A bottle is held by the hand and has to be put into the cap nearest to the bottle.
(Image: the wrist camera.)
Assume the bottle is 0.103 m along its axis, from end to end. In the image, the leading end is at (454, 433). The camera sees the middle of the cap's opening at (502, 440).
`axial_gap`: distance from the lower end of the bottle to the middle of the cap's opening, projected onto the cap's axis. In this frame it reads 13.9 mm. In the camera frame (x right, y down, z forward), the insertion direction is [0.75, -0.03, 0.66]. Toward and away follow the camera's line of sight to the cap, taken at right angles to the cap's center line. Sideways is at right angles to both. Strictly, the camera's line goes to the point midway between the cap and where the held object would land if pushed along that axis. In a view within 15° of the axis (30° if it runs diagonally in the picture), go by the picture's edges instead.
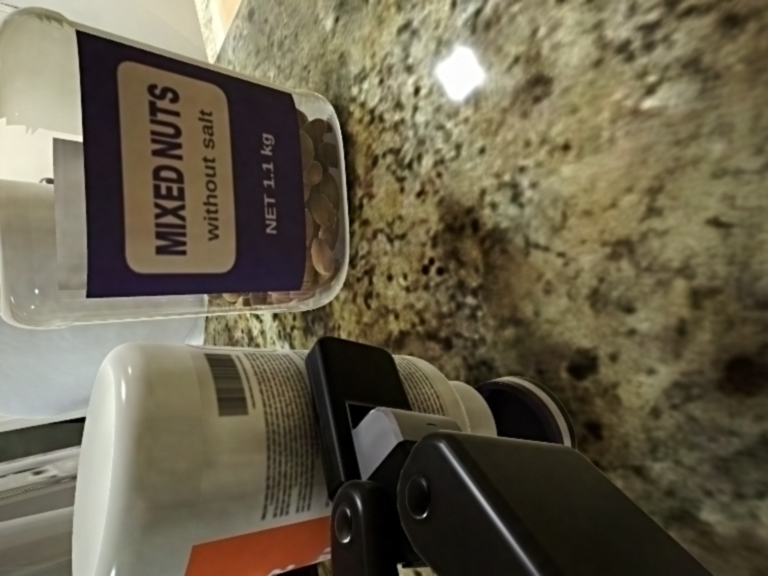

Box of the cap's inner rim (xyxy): [461, 388, 550, 493]
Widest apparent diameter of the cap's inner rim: 112 px
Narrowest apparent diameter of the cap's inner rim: 80 px
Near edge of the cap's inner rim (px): (543, 424)
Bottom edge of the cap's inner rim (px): (526, 493)
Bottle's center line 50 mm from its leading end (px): (328, 447)
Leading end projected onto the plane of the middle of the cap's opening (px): (479, 423)
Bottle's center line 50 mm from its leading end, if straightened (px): (332, 480)
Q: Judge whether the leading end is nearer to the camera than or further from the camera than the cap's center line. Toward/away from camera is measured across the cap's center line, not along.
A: Further
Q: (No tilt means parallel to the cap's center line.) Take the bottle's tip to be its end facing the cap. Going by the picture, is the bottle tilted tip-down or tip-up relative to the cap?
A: tip-down
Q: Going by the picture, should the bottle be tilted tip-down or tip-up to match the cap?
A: tip-up
